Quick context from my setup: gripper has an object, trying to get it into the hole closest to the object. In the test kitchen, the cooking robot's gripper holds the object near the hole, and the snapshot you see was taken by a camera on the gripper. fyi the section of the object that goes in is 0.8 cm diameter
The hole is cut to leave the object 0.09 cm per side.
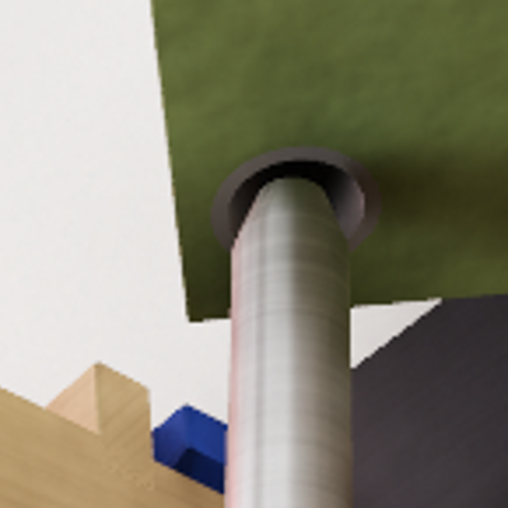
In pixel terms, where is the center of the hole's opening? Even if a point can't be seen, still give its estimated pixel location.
(295, 211)
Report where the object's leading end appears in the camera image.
(291, 199)
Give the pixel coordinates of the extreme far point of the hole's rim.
(301, 260)
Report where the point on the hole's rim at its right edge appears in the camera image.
(364, 202)
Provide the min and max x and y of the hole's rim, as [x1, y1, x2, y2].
[228, 159, 364, 260]
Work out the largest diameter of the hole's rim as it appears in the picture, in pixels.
138
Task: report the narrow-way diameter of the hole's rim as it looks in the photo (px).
100
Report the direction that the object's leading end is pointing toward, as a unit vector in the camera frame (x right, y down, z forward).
[0.04, -0.88, 0.47]
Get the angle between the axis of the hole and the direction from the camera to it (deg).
45
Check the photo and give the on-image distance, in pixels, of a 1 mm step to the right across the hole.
13.9
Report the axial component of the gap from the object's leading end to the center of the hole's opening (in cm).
0.27
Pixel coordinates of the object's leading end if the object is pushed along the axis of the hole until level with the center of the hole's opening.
(288, 172)
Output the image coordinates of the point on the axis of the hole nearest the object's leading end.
(298, 239)
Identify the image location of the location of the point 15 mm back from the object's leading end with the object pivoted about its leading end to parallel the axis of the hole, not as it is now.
(309, 364)
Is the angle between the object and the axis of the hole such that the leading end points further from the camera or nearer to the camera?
Nearer
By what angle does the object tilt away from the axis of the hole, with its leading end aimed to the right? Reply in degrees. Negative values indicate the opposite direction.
5
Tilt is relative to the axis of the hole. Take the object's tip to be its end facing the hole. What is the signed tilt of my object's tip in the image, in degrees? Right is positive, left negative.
5°
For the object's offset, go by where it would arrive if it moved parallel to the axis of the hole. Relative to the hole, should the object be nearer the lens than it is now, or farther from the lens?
Farther
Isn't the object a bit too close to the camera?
Yes
